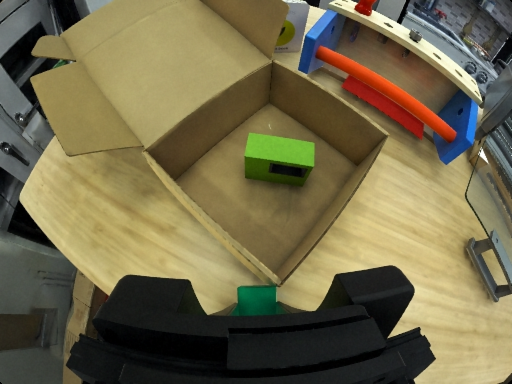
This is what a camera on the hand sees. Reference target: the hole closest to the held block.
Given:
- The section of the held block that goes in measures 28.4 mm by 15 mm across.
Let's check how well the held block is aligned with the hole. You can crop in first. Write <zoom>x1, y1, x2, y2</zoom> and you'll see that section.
<zoom>190, 100, 440, 350</zoom>
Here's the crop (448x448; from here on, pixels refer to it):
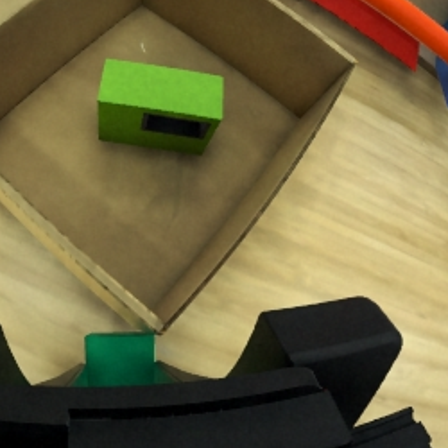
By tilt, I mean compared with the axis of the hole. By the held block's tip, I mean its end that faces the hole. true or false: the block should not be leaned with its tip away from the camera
false
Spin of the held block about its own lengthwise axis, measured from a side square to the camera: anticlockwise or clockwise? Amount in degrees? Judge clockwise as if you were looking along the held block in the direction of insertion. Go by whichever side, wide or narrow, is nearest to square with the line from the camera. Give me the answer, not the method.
Anticlockwise, 6.5 deg
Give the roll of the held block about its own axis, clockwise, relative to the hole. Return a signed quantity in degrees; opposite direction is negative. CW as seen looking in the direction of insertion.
-8.6
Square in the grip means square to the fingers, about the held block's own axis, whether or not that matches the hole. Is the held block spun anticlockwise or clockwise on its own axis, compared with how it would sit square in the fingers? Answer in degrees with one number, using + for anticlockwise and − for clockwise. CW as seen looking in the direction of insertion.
7.7
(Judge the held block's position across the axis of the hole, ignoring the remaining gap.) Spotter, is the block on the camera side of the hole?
Yes
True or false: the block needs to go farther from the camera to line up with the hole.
True
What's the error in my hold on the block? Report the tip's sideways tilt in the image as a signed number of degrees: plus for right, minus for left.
-9.4°
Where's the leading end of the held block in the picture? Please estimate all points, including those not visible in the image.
[120, 333]
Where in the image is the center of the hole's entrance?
[175, 126]
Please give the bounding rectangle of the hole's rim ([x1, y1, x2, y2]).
[145, 114, 206, 137]
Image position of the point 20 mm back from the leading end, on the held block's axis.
[121, 378]
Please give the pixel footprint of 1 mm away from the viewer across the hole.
0.9
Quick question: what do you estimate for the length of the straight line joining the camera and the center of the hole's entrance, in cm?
20.5 cm
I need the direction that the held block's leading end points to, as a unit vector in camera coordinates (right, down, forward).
[-0.03, -0.95, 0.32]
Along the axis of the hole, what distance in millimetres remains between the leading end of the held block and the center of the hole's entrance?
105 mm
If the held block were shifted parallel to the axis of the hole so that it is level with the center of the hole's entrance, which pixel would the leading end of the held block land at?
[149, 116]
